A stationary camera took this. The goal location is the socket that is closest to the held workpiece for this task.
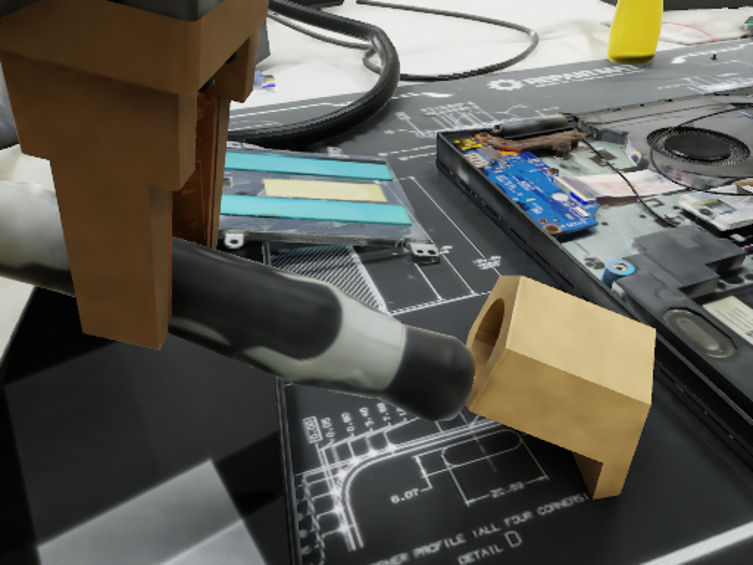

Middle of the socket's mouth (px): [485, 338]
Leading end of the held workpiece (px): [458, 385]
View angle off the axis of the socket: 76°
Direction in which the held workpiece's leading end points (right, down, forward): [0.92, 0.35, 0.18]
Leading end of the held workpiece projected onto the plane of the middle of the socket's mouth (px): [480, 393]

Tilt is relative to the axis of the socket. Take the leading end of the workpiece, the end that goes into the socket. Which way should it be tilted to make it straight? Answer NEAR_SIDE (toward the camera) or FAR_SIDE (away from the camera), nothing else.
NEAR_SIDE

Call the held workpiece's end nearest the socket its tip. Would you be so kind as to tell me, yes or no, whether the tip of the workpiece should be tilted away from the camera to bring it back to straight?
No

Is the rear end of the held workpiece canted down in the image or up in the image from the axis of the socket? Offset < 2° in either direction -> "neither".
neither

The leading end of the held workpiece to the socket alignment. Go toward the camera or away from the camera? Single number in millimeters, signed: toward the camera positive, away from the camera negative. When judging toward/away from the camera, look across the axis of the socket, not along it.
-12.6

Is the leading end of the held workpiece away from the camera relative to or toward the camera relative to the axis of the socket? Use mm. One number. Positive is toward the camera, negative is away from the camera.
12.6
